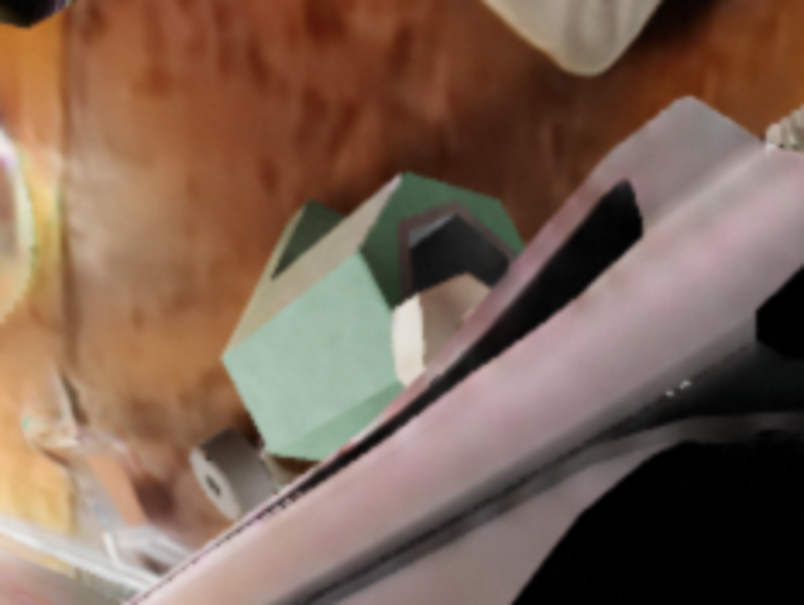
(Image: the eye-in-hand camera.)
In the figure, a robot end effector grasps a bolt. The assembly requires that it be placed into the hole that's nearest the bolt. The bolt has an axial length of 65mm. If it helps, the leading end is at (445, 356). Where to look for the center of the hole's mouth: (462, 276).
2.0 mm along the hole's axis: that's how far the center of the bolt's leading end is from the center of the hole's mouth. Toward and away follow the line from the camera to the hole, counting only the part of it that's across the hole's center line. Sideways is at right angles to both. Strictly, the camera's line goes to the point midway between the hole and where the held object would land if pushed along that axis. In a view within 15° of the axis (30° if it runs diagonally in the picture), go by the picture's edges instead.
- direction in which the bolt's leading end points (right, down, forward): [-0.64, 0.42, 0.64]
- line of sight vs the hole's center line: 45°
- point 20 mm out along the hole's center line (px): (566, 208)
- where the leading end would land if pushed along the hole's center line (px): (435, 362)

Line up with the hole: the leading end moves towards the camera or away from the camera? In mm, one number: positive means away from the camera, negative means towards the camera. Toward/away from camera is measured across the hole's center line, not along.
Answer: 11.6

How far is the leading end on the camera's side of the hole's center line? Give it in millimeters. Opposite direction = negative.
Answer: 11.6
